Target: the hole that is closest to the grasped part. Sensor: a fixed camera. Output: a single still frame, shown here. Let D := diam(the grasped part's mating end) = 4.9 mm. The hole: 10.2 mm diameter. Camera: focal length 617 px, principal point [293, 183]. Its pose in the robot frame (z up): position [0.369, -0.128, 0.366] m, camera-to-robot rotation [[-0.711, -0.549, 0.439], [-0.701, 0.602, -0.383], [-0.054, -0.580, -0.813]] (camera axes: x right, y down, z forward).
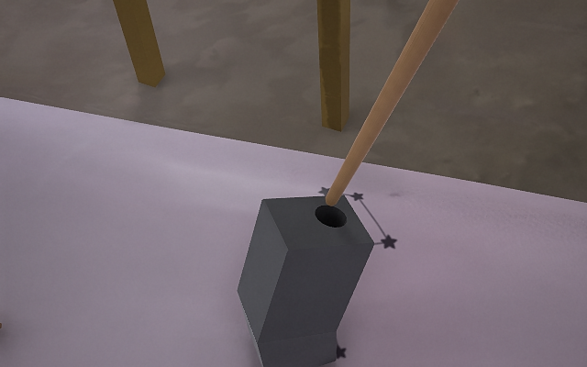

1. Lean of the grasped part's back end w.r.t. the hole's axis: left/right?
Right

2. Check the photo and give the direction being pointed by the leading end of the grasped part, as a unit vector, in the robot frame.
[0.16, 0.36, -0.92]

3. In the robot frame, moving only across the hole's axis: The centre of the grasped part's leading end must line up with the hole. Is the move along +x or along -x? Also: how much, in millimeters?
-x, 3 mm

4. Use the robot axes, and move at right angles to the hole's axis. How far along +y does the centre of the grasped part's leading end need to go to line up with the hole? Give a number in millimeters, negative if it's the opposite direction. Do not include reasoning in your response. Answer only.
2

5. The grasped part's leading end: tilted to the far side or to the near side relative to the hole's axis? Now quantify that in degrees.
Far side, 7°

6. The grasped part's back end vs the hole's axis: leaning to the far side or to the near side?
Near side

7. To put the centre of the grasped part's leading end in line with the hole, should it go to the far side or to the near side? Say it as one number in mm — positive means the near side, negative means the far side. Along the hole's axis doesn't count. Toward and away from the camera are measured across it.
4

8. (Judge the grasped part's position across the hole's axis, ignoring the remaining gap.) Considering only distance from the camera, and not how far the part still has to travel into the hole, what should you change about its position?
Move it closer to the camera

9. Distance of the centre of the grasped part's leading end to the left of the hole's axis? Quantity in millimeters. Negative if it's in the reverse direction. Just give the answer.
2
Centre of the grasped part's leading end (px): [329, 202]
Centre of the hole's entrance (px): [330, 216]
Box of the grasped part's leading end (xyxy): [323, 197, 335, 207]
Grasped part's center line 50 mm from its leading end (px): [399, 79]
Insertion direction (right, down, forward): [-0.24, 0.78, 0.58]
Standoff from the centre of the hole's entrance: 2 mm
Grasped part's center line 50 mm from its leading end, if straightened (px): [381, 60]
